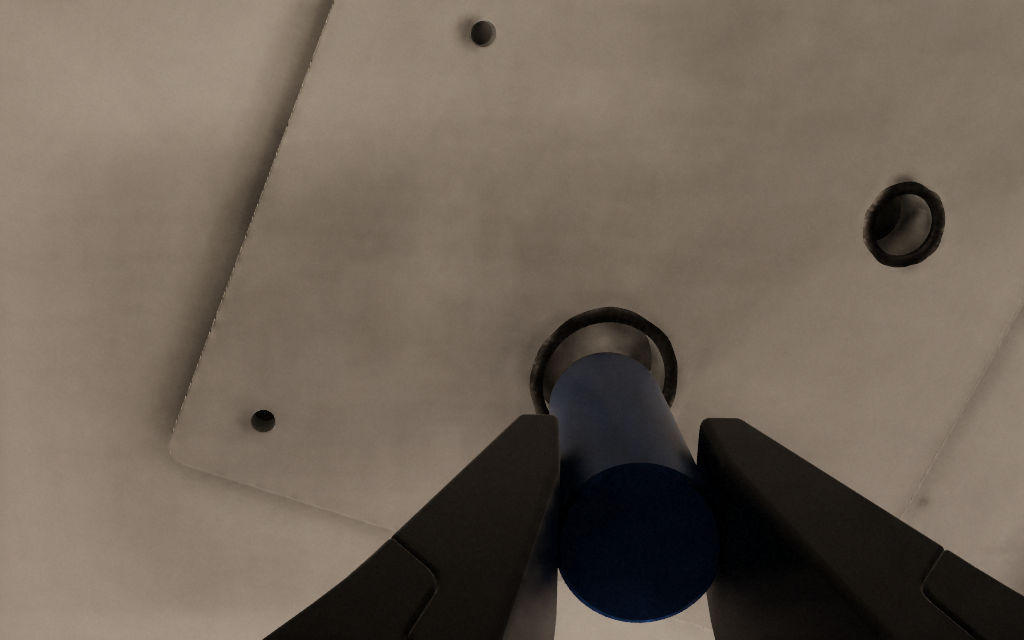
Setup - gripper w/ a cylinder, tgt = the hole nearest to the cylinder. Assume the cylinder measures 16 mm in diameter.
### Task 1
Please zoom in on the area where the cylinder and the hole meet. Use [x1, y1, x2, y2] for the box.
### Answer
[420, 170, 890, 640]
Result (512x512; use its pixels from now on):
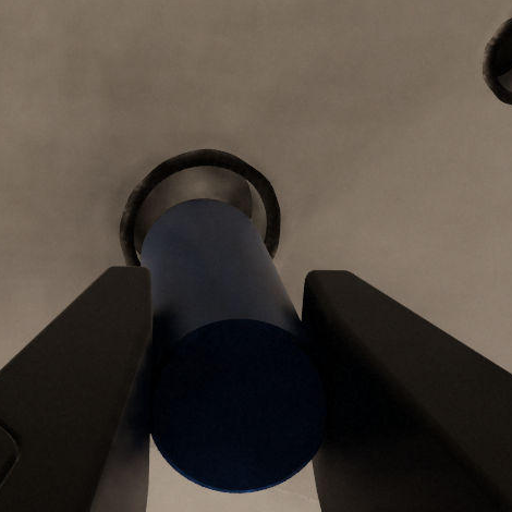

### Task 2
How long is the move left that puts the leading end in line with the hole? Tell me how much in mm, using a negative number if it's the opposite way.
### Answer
-1.5

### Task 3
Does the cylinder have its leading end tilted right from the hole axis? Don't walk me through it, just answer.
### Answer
Yes

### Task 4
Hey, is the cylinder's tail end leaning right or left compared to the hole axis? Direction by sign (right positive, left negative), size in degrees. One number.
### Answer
-10

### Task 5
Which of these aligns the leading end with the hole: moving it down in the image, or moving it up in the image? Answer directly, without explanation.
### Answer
Up

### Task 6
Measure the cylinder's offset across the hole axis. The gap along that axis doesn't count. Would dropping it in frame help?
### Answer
No

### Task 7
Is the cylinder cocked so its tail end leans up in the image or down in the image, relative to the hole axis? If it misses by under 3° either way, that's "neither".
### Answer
Up

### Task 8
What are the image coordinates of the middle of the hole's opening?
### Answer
(201,231)

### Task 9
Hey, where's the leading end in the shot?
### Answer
(202,258)

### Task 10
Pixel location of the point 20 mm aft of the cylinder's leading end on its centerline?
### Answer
(214,305)

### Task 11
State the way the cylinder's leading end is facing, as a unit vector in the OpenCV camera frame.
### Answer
[0.03, -0.18, 0.98]

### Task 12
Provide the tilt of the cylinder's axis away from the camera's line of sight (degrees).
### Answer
16

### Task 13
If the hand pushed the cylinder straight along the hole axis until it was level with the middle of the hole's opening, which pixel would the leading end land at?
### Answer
(190,238)
